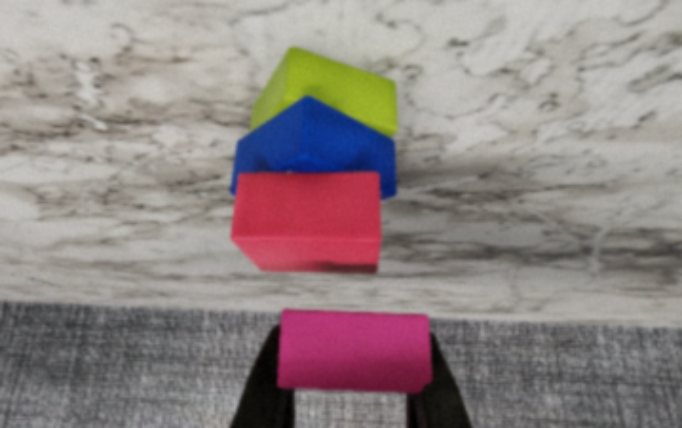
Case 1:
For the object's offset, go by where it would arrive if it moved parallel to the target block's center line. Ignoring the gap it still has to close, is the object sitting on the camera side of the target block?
No

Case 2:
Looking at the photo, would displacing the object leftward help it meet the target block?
Yes

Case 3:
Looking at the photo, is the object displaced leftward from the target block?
No

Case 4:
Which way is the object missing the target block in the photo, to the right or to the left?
It's missing it to the right.

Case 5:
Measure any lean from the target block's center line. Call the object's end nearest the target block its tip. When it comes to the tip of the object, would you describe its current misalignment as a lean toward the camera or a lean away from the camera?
Toward

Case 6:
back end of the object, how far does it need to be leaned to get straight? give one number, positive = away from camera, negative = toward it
-4°
